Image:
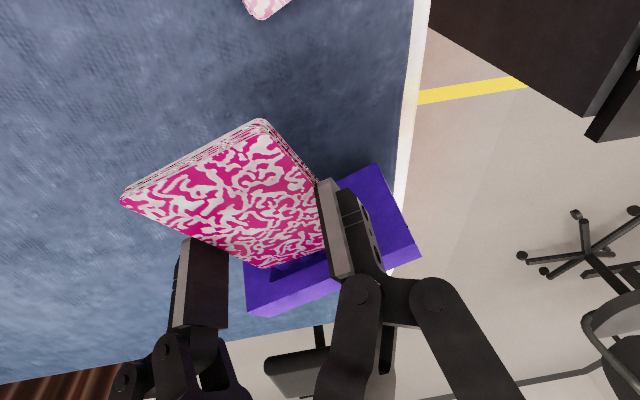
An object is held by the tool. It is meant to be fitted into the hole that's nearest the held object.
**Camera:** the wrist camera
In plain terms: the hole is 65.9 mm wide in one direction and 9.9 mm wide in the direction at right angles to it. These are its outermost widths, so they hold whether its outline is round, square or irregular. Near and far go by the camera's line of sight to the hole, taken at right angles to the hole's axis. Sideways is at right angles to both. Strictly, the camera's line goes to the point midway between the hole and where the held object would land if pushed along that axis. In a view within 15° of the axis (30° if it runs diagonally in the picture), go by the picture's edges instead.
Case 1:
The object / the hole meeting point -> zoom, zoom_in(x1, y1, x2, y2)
zoom_in(100, 70, 430, 400)
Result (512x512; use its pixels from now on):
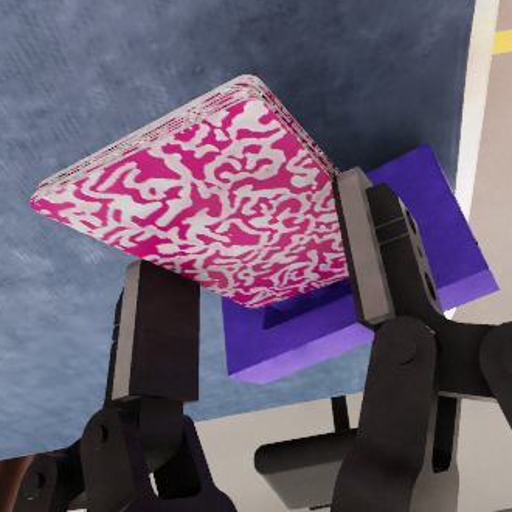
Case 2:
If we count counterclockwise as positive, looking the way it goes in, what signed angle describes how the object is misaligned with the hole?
-4°
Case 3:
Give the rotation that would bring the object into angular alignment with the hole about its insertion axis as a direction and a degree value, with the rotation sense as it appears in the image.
anticlockwise 4 deg
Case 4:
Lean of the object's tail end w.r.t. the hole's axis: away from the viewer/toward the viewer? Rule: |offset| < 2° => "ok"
ok
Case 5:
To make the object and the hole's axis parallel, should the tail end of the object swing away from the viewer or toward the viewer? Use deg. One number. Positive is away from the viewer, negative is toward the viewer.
+1
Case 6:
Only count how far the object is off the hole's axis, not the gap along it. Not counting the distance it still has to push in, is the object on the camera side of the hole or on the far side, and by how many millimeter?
On the far side, 2.9 mm.
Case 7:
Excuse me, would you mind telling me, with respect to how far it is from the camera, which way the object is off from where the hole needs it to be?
Too far from the camera
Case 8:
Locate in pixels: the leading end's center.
(326, 279)
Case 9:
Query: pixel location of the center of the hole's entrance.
(337, 286)
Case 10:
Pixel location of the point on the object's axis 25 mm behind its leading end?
(291, 255)
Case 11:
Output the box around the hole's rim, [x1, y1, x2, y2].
[262, 242, 419, 326]
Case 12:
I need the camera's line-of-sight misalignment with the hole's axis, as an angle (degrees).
31
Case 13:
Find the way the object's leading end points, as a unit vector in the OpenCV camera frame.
[0.42, 0.44, 0.79]
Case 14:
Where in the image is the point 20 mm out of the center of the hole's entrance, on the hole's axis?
(310, 268)
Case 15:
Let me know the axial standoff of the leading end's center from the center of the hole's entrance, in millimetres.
3.9
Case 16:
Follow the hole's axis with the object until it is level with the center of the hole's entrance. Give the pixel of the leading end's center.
(331, 282)
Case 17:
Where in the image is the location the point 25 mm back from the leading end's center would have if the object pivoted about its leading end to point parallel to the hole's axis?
(290, 255)
